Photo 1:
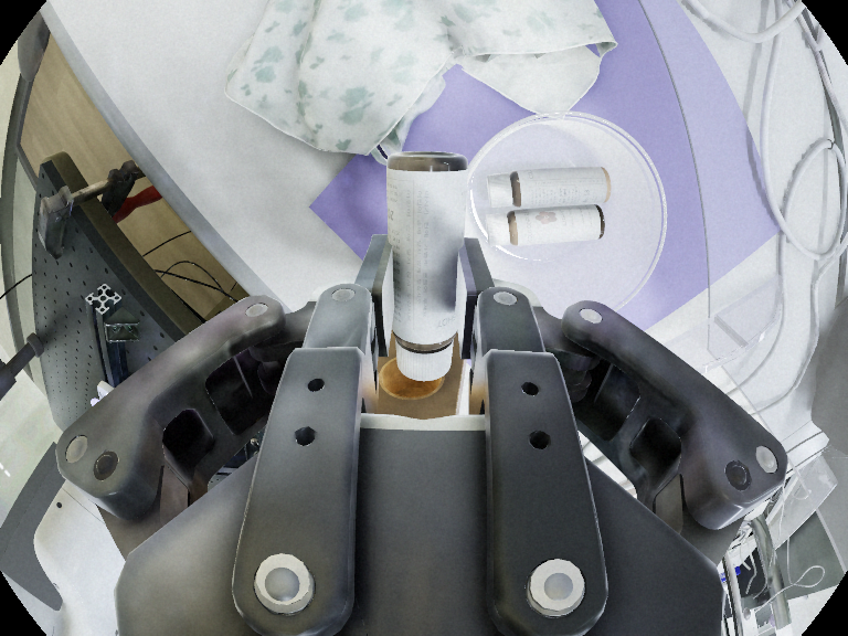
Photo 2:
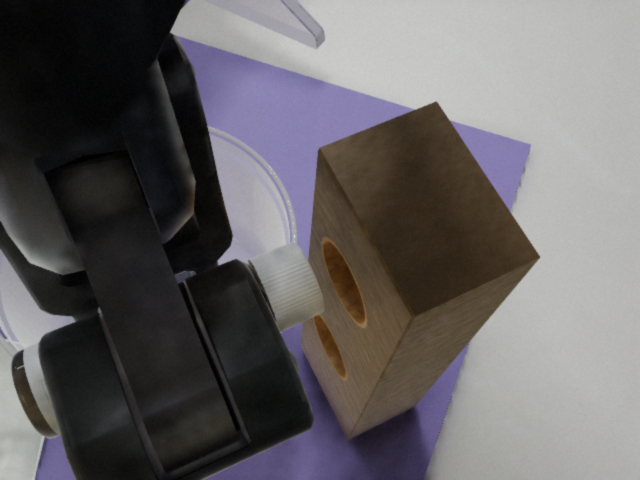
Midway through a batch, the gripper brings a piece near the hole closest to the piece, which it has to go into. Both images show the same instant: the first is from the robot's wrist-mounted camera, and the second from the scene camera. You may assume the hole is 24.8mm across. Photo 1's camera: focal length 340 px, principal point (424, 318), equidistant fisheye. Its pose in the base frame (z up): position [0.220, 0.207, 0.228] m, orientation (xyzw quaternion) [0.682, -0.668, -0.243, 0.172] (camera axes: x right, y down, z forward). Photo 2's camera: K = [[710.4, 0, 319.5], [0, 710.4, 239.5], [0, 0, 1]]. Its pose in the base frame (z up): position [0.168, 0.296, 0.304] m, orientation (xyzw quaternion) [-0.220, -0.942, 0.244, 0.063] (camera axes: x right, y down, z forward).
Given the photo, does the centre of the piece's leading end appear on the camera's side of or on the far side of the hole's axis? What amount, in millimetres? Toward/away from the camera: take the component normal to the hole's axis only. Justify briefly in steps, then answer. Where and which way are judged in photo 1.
Photo 1: leading end at (424, 363), hole at (411, 375)
Photo 2: leading end at (309, 276), hole at (343, 282)
Let g be the gap along the axis, d the offset away from photo 1's camera, and s the offset to the right in photo 1
s ≈ 5.1 mm
In photo 1 it looks 4.3 mm out along the axis: 0.72 g + 0.69 d - 0.02 s = 4.3
In photo 2 it looks 7.8 mm out along the axis: 0.97 g + 0.2 d + 0.12 s = 7.8
Solving: g = 7.8 mm, d = -1.7 mm
So: camera's side, 1.7 mm
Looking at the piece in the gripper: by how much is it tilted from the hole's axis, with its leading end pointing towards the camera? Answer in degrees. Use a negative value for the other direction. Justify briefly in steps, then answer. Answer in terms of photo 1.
Leading end at (424, 363)
50 mm back along its center line: (426, 241)
If it were straight, that would be at (422, 243)
The difference has a component of 1.6 px away from the camera
At about 1.16 px/mm, that's 1.6 / 1.16 = 1.4 mm
Its tail end leans asin(1.4 / 50) = 2° that way, so its leading end points towards the camera
So: 2
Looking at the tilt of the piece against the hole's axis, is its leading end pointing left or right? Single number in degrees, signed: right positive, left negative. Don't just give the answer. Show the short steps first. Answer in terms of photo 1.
Leading end at (424, 363)
50 mm back along its center line: (426, 241)
If it were straight, that would be at (422, 243)
The difference has a component of 4.0 px right
At about 3.18 px/mm, that's 4.0 / 3.18 = 1.3 mm
Its tail end leans asin(1.3 / 50) = 1° that way, so its leading end points left
So: -1
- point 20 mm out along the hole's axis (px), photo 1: (409, 336)
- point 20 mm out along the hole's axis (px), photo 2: (277, 312)
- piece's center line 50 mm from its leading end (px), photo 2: (134, 351)
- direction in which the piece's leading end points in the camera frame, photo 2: [0.90, -0.38, 0.19]
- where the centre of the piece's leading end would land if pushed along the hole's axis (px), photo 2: (334, 265)
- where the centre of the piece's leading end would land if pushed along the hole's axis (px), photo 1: (424, 378)
